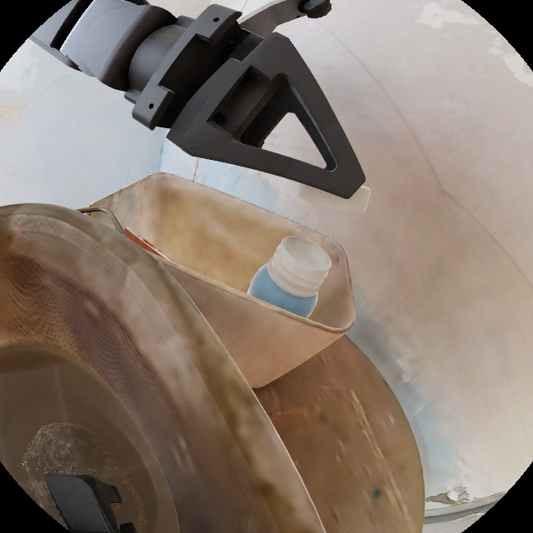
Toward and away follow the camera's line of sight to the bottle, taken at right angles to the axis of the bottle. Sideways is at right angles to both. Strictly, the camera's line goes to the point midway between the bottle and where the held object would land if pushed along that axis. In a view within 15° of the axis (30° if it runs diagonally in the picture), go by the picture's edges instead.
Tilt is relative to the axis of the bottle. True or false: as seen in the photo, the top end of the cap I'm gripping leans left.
True
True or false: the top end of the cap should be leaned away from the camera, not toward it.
False
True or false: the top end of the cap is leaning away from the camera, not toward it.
True
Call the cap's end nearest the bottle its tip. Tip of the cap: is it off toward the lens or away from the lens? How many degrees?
Toward the lens, 6.3°
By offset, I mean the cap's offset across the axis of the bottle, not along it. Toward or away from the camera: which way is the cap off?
Away from the camera
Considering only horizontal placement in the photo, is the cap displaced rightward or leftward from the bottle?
It's displaced leftward.
